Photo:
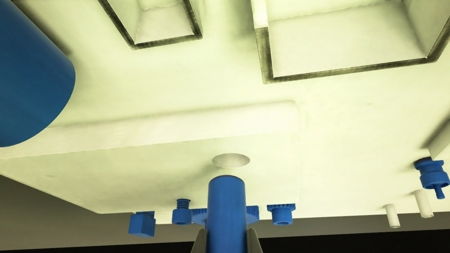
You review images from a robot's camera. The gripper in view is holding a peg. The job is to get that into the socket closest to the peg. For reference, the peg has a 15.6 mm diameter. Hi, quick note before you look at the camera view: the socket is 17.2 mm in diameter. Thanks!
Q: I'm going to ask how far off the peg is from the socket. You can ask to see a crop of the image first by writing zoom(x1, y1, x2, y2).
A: zoom(140, 103, 290, 253)
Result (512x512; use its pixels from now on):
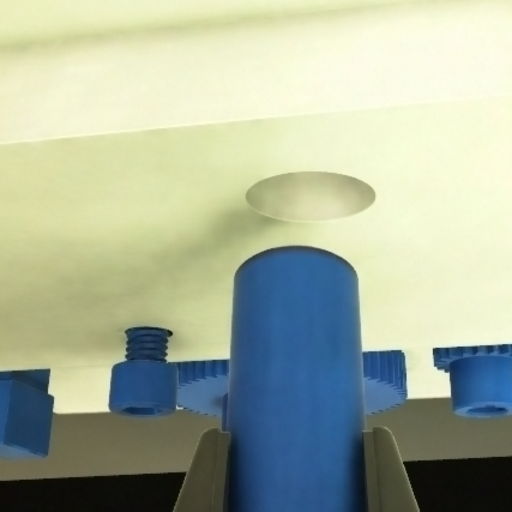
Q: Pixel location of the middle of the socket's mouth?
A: (310, 199)
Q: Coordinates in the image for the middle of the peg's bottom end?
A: (296, 279)
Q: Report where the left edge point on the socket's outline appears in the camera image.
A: (245, 199)
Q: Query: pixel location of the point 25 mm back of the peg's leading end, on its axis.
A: (296, 475)
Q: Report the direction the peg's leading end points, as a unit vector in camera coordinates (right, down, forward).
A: [0.00, -0.71, 0.71]
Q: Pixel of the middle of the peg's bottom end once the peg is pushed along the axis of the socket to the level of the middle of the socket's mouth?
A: (295, 190)
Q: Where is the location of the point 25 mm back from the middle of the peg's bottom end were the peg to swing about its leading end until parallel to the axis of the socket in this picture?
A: (296, 492)
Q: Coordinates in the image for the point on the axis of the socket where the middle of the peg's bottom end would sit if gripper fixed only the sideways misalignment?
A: (311, 286)
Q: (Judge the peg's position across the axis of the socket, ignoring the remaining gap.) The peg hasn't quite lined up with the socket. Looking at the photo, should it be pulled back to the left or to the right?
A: It should be pulled back to the right.
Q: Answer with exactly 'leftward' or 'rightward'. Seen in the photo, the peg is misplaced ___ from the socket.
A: leftward
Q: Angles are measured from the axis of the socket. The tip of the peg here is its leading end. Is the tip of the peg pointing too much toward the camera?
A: No
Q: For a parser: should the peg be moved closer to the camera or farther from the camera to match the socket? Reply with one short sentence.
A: It should be moved farther from the camera.
